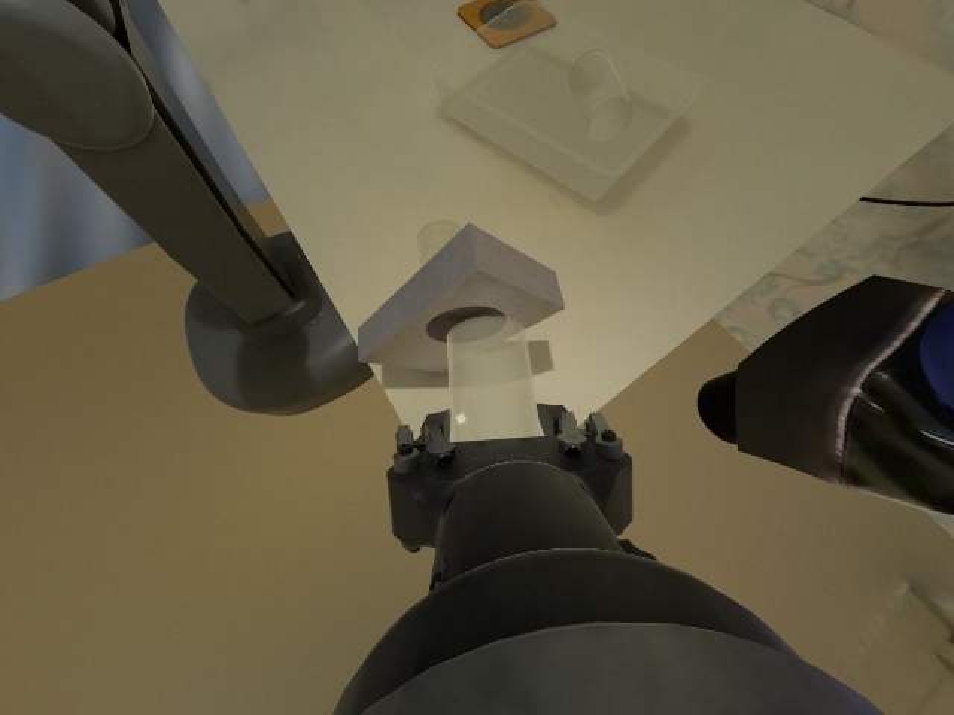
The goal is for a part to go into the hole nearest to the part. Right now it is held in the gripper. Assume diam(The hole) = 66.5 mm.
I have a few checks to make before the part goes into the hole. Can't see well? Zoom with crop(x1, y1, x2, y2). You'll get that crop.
crop(290, 250, 530, 490)
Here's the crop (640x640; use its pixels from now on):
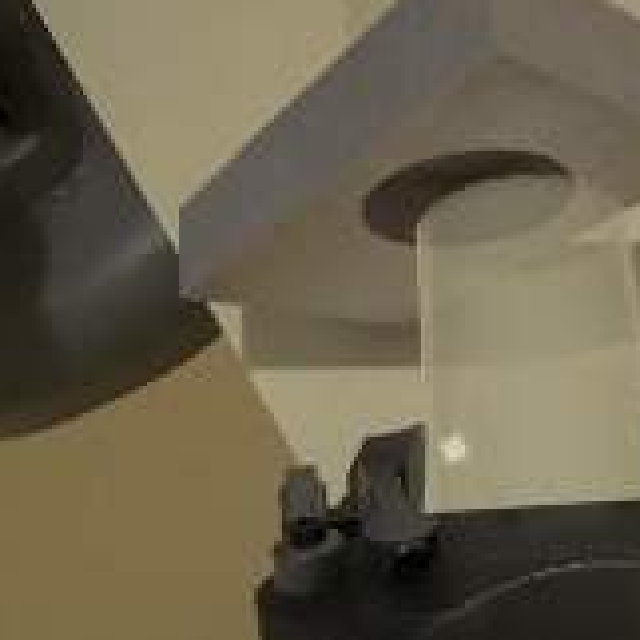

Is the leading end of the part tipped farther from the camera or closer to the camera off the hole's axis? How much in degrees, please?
4° farther
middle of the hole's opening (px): x=469, y=204
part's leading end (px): x=521, y=228
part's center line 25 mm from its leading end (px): x=528, y=305
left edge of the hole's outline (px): x=362, y=221
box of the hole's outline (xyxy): [360, 149, 575, 247]
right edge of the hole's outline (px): x=575, y=186
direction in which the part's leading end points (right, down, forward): [-0.07, -0.92, 0.39]
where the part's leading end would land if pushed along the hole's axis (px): x=515, y=192
